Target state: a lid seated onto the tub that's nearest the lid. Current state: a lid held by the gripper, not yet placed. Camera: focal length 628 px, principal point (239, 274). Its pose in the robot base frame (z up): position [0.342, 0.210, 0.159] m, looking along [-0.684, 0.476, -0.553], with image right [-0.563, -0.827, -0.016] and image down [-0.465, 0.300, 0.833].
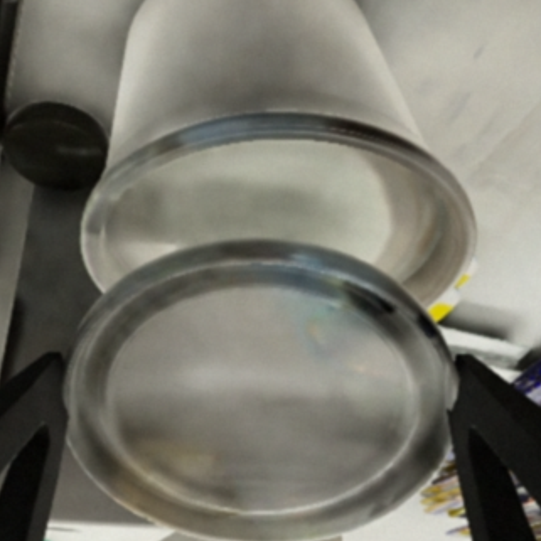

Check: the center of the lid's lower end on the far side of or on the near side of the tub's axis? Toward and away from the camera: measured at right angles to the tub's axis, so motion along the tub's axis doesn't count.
far side

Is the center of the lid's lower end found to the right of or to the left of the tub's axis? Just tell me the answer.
left

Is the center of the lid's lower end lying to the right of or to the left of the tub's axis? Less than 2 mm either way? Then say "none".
left

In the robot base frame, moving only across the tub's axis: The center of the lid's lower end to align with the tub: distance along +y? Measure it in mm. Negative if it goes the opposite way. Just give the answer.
-8.1

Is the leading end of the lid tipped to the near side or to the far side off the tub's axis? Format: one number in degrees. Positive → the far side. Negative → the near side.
23

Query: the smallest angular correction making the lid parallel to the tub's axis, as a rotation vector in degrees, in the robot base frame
[-12, -20, 0]

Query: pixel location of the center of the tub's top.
(275, 268)

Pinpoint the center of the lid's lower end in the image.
(257, 400)

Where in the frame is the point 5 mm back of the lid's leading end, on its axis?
(257, 417)

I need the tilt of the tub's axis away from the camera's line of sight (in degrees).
56°

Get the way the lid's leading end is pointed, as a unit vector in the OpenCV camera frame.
[0.04, -0.55, 0.84]

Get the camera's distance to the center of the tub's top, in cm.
15.0 cm

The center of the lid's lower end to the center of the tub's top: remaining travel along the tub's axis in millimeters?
30.1 mm

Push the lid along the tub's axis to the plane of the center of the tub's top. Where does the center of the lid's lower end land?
(257, 286)
